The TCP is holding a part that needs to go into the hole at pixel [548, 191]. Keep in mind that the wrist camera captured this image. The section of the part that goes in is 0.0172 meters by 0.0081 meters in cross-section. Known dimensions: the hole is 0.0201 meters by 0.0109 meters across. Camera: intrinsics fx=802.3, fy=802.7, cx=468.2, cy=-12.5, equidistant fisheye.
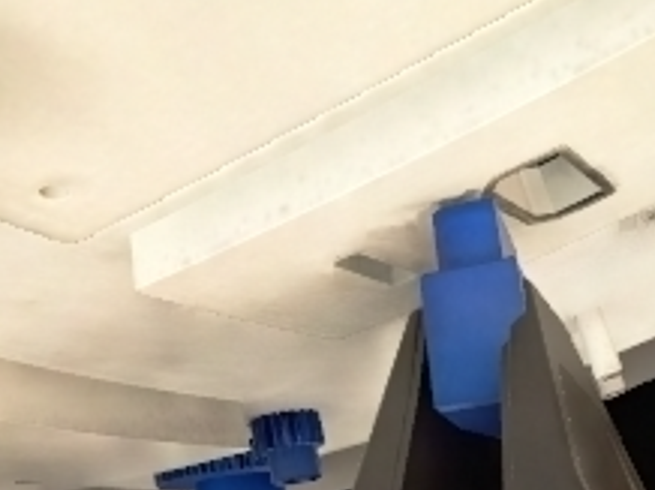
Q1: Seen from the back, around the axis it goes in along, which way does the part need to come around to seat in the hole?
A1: Counterclockwise

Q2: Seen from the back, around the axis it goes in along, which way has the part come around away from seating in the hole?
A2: Clockwise

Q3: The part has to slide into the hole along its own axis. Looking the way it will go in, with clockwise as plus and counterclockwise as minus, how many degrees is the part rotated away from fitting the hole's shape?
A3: +16°

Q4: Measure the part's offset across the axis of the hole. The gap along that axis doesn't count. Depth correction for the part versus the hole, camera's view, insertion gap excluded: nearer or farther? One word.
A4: farther

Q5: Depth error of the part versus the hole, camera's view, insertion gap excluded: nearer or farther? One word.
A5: nearer

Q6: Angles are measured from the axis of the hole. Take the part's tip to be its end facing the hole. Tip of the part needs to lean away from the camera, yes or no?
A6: No

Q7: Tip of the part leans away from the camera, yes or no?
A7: Yes

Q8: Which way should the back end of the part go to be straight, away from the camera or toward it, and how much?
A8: Away from the camera, 6 degrees.

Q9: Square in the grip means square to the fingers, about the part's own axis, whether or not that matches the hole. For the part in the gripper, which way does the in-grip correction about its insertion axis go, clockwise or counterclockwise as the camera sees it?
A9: counterclockwise

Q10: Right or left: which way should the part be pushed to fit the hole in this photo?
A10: It should be pushed to the right.

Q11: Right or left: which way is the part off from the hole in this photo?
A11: It's off to the left.

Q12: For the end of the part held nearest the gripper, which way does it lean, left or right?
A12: left

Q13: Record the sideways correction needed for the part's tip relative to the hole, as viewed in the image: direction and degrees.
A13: Left, 7°
